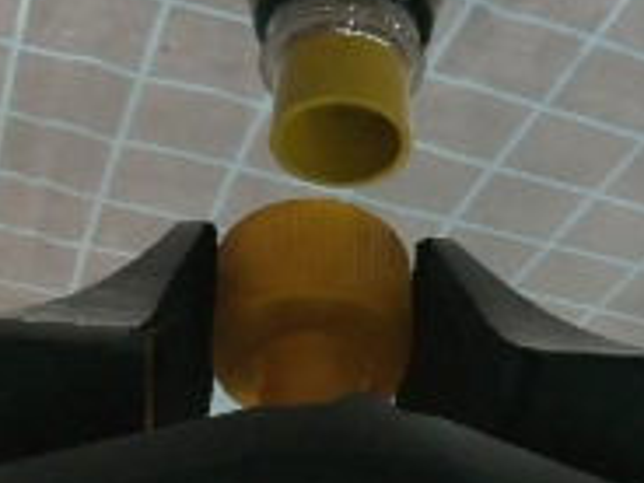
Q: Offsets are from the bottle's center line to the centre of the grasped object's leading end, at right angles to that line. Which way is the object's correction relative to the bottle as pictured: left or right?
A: Right
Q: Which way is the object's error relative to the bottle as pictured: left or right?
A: Left
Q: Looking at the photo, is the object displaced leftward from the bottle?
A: Yes
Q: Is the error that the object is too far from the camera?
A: No
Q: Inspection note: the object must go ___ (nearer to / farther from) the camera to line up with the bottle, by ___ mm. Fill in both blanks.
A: Farther from, 4.5 mm
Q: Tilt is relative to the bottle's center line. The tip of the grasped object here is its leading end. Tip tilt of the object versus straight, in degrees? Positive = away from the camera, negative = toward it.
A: +13°
